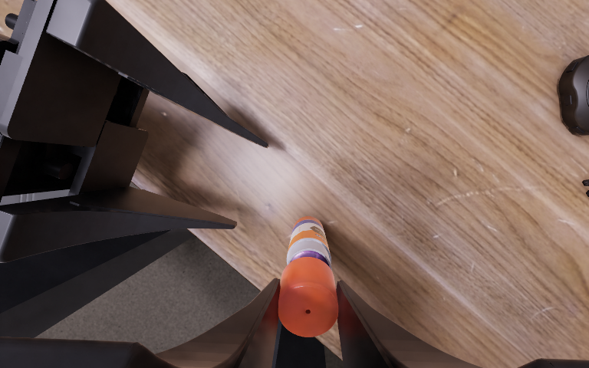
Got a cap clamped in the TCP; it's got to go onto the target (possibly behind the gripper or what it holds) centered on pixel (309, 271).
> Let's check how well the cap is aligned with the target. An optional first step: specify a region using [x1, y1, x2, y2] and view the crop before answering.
[270, 230, 370, 330]
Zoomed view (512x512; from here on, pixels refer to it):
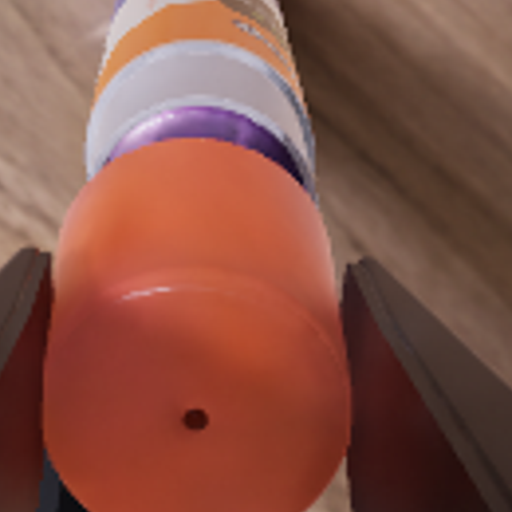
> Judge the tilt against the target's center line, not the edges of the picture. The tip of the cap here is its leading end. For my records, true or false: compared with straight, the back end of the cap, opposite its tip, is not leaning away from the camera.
False
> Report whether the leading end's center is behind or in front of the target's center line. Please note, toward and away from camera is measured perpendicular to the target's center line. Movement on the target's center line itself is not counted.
Behind
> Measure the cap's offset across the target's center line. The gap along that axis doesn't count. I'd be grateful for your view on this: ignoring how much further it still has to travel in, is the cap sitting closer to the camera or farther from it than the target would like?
farther
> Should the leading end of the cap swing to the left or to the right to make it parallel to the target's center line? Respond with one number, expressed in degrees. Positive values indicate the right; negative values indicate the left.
0
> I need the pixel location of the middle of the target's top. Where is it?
(200, 212)
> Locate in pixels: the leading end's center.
(193, 264)
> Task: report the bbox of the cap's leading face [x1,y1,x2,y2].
[56, 136, 331, 387]
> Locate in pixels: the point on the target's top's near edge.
(198, 96)
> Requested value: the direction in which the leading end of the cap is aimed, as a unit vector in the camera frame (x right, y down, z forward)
[0.04, -0.20, 0.98]
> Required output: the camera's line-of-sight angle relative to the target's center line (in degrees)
20 degrees
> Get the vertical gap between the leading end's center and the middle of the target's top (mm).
9.3 mm
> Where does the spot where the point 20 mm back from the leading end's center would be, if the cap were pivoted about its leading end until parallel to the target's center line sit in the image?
(194, 356)
